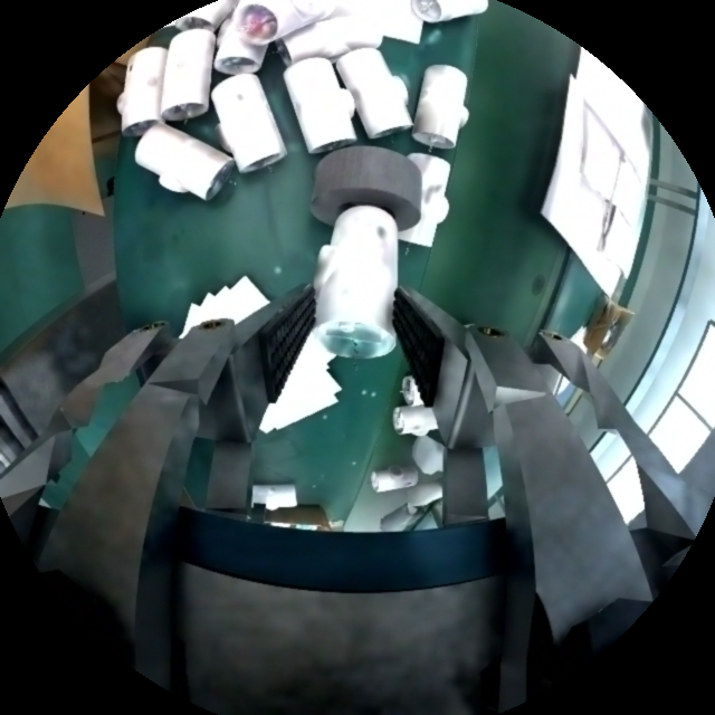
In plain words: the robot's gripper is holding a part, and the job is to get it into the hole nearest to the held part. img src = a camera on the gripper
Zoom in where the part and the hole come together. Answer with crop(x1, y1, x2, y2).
crop(270, 180, 530, 440)
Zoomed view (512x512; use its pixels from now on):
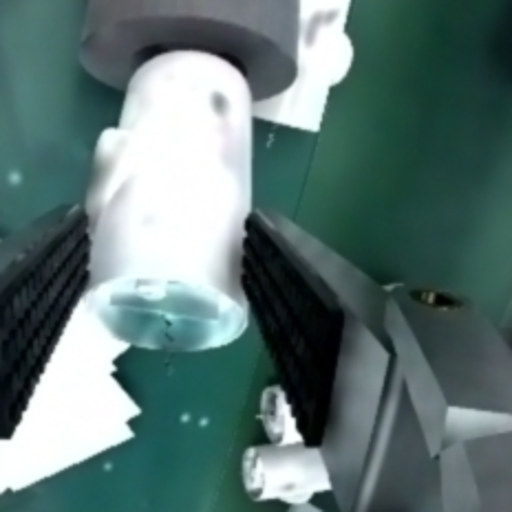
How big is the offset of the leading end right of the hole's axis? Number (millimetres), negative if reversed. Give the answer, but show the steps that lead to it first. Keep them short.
Leading end at (190,95), hole at (187,68)
Gap along the axis ≈ 14.5 mm
Pushed straight in, it lands at (193,61)
Its miss has a component of 5.2 px right
Scale that way ≈ 2.66 px/mm
Offset = 5.2 / 2.66 = 2.0 mm
Answer: 2.0
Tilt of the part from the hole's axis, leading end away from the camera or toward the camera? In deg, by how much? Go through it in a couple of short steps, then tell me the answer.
If it were straight, the part would be seen about 68° from end-on
It's seen about 40° from end-on
Its back end leans 68 - 40 = 28° toward the camera, so its leading end points away from the camera
Answer: Away, 28°
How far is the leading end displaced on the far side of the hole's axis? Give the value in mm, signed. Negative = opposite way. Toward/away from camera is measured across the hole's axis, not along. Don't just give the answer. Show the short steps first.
Leading end at (190,95), hole at (187,68)
Gap along the axis ≈ 14.5 mm
Pushed straight in, it lands at (193,61)
Its miss has a component of 8.2 px toward the camera
Scale that way ≈ 1.06 px/mm
Offset = 8.2 / 1.06 = 7.7 mm
Answer: -7.7
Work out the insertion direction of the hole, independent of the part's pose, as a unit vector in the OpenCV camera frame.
[0.10, -0.99, -0.11]
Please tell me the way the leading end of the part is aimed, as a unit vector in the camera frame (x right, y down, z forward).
[0.10, -0.92, 0.38]
